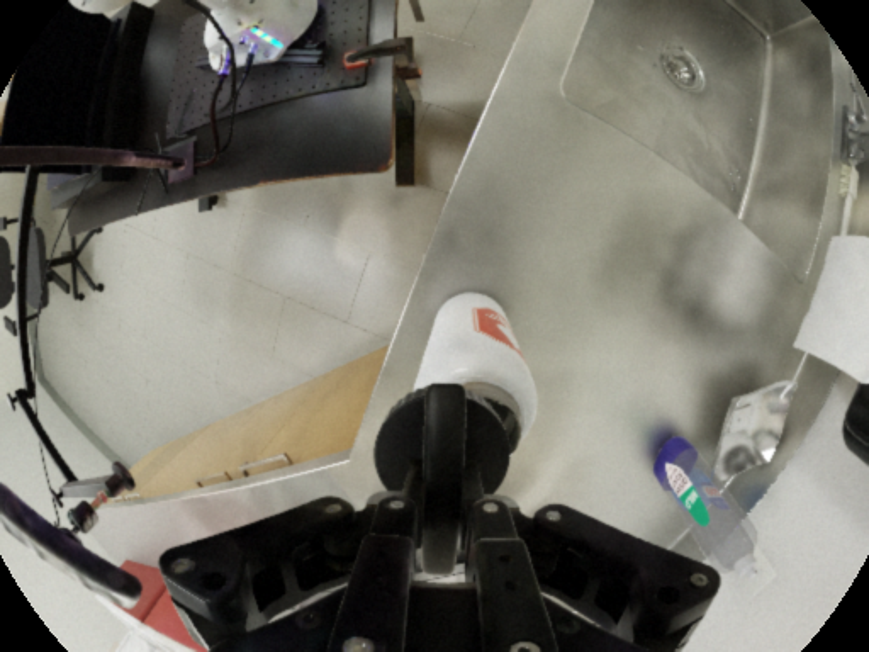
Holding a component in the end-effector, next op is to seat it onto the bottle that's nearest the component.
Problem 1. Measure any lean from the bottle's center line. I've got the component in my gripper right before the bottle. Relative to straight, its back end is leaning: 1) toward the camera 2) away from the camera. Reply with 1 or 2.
1

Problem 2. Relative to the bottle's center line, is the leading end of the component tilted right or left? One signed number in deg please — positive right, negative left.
-4.1

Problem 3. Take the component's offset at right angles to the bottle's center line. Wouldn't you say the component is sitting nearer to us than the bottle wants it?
Yes

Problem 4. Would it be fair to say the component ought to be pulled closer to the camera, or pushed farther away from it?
pushed

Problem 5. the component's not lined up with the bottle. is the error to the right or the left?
to the left

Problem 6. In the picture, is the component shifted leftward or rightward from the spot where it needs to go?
It's shifted leftward.
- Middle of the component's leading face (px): (441, 444)
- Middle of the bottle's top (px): (475, 436)
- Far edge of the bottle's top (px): (473, 471)
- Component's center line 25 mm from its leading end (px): (442, 463)
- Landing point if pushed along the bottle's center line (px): (444, 423)
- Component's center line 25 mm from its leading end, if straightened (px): (438, 474)
